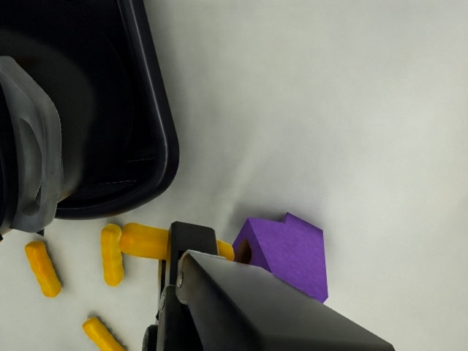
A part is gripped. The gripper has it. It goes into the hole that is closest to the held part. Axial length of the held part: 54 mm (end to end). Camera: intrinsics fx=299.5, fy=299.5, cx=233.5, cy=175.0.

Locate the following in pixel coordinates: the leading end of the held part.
(231, 258)
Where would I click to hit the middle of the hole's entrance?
(243, 255)
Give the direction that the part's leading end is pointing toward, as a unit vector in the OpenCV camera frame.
[0.91, 0.27, 0.33]
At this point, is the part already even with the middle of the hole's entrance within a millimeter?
no
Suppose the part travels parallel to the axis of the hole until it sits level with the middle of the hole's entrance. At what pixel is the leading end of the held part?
(249, 259)
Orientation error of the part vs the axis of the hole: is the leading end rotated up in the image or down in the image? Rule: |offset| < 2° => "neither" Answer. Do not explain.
down
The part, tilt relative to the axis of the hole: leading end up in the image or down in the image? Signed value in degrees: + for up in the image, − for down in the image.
-5
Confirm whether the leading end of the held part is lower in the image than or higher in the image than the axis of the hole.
lower
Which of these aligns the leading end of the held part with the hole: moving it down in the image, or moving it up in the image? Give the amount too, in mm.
2.0 mm up
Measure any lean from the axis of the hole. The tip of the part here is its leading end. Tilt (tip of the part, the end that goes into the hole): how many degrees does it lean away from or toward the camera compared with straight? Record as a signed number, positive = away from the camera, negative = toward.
-5°
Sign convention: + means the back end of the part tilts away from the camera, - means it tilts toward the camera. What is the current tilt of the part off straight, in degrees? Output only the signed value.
+5
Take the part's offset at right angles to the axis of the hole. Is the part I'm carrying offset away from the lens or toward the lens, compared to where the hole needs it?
It's offset toward the lens.
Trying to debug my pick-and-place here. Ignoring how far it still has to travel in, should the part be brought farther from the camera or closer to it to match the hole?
Farther
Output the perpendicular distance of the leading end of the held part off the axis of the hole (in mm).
6.4
